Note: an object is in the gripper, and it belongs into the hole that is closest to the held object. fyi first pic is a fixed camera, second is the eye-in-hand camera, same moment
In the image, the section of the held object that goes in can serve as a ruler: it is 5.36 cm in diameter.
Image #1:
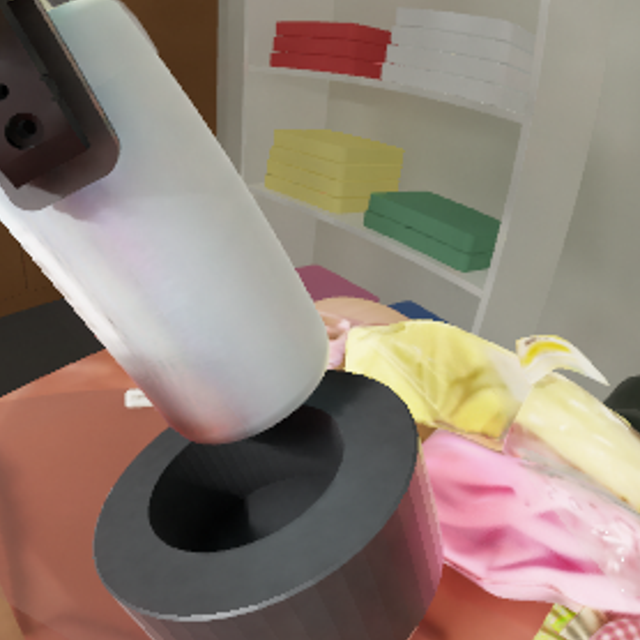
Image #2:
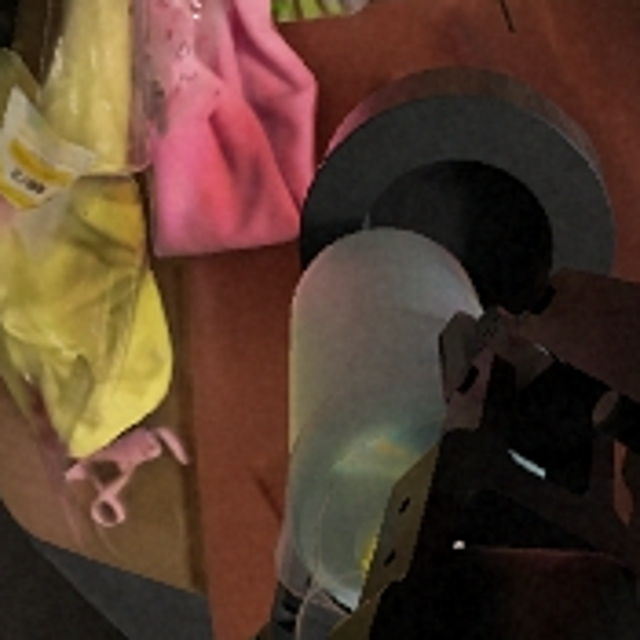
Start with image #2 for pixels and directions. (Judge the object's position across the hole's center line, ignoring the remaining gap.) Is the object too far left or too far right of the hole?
left

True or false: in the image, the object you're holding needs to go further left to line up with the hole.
False

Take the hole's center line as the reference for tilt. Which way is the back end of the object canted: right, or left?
It's canted right.

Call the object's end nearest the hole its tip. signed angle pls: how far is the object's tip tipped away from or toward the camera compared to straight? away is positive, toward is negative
+5.1°

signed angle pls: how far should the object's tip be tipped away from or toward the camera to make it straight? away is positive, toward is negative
-5.1°

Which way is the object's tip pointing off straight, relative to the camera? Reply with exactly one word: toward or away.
away

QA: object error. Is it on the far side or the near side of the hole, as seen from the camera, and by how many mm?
Far side, 15 mm
